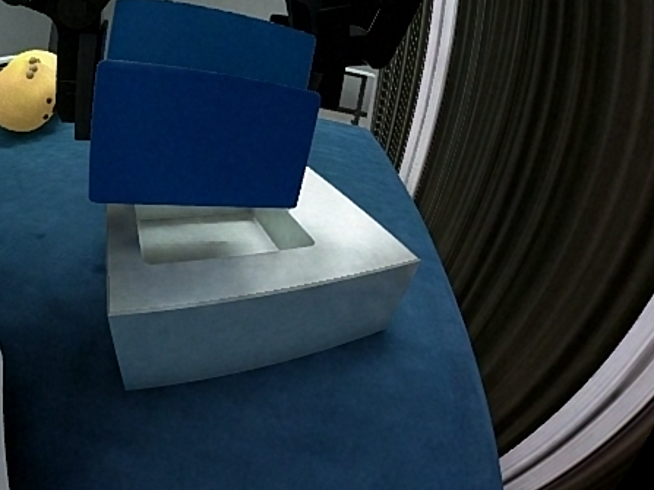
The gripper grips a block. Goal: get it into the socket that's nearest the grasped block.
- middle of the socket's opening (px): (213, 209)
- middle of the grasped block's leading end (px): (181, 172)
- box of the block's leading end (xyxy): [87, 147, 300, 209]
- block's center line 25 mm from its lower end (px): (190, 105)
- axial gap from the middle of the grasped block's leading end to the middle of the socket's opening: 21.7 mm
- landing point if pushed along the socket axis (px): (180, 222)
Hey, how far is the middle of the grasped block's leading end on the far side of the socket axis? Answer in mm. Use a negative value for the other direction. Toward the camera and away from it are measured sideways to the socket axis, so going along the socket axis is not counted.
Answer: -11.7
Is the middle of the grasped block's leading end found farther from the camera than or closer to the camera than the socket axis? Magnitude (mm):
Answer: 11.7 mm closer
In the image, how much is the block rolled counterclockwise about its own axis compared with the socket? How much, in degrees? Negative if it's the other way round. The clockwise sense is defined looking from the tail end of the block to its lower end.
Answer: 0
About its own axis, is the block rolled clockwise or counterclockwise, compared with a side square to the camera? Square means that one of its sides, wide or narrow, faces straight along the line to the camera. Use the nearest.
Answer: counterclockwise
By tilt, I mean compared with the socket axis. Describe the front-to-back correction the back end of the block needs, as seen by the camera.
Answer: Leaning toward the camera
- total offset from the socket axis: 18.0 mm
